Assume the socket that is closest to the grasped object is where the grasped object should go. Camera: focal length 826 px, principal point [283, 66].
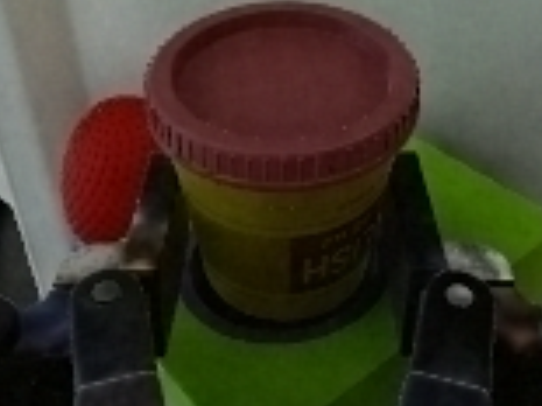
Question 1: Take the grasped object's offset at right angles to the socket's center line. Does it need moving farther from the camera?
Yes.

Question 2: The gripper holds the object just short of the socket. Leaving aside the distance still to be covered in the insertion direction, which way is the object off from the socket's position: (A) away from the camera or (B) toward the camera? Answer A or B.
B

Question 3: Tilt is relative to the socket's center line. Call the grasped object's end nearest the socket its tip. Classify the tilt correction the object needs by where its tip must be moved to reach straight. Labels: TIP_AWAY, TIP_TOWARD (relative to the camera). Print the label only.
TIP_TOWARD

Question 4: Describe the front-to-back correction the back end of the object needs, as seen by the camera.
Leaning away from the camera

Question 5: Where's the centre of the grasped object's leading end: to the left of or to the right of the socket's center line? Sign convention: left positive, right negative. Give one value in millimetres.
-0.5

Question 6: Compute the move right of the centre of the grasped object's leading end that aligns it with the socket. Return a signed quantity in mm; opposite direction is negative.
-0.5
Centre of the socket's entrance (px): [283, 257]
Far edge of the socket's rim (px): [277, 198]
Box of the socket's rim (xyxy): [190, 197, 377, 330]
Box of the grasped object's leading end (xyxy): [203, 197, 367, 322]
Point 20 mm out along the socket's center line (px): [276, 187]
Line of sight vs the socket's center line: 47°
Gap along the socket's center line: 2.9 mm
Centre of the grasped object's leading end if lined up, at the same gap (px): [282, 247]
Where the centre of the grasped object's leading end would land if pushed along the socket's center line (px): [286, 264]
